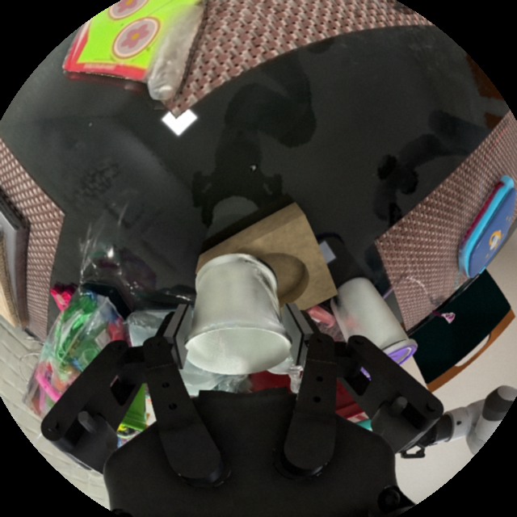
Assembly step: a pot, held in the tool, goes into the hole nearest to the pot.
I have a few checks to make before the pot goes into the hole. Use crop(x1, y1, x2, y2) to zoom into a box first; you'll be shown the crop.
crop(100, 200, 340, 440)
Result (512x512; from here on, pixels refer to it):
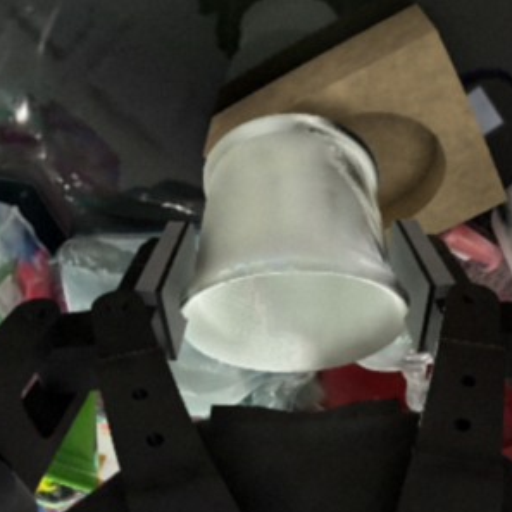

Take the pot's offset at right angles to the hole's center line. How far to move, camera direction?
10.6 mm away from the camera.

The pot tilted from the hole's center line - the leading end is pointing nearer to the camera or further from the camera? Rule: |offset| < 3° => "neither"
neither

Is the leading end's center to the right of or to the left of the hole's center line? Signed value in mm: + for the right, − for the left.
-28.8

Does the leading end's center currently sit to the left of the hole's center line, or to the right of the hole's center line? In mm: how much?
left, 28.8 mm

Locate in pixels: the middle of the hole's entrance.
(366, 180)

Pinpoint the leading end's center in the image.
(291, 181)

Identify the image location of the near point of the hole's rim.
(363, 111)

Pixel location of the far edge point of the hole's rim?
(369, 233)

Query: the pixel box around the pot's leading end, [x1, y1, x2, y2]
[205, 111, 377, 234]

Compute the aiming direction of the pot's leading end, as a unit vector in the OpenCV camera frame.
[-0.08, -0.60, 0.80]

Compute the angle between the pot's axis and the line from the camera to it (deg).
44.5°

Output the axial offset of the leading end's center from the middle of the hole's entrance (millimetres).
7.1 mm

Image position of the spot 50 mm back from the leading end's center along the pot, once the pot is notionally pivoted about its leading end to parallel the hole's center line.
(294, 297)

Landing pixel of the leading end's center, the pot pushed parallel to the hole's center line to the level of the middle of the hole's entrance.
(291, 169)
